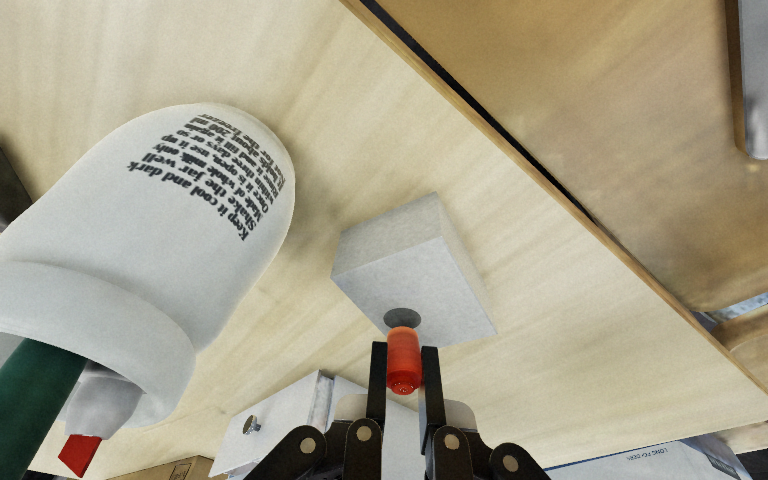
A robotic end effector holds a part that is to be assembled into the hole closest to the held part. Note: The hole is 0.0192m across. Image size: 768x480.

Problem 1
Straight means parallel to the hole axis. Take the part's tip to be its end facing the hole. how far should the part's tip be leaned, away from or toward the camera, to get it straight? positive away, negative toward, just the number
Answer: -4°
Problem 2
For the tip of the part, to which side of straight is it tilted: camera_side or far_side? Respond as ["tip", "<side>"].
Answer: ["tip", "far_side"]
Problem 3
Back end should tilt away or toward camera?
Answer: away
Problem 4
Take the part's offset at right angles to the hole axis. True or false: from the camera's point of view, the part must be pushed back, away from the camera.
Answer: False
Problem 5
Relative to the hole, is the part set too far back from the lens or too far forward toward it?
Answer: Too far back from the lens, 5.9 mm.
